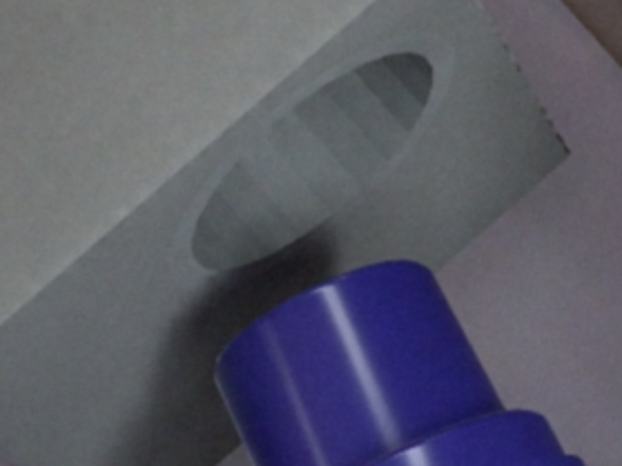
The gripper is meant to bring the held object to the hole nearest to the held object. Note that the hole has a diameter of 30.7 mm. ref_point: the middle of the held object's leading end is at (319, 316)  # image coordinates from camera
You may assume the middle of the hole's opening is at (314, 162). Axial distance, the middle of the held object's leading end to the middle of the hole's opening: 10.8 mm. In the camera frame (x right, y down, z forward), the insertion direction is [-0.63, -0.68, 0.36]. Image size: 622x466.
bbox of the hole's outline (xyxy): [191, 52, 433, 270]

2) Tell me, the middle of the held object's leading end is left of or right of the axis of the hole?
left

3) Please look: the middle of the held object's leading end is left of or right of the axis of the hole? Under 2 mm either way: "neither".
left

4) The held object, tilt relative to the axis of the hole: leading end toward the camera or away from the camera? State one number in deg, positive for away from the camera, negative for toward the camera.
-3

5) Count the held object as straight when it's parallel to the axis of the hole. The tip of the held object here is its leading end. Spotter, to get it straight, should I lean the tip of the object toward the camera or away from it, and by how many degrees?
Away from the camera, 3°

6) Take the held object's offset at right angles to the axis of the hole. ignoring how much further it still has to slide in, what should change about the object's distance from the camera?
make it closer

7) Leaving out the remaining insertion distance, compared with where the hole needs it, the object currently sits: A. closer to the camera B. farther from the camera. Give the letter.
B
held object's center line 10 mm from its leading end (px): (361, 403)

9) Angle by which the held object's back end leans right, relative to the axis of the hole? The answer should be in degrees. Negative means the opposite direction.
-14
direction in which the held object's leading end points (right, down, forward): [-0.44, -0.84, 0.32]
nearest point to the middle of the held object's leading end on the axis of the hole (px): (380, 239)
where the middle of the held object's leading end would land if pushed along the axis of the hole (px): (253, 239)
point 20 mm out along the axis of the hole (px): (439, 305)
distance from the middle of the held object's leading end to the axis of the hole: 0.0112 m
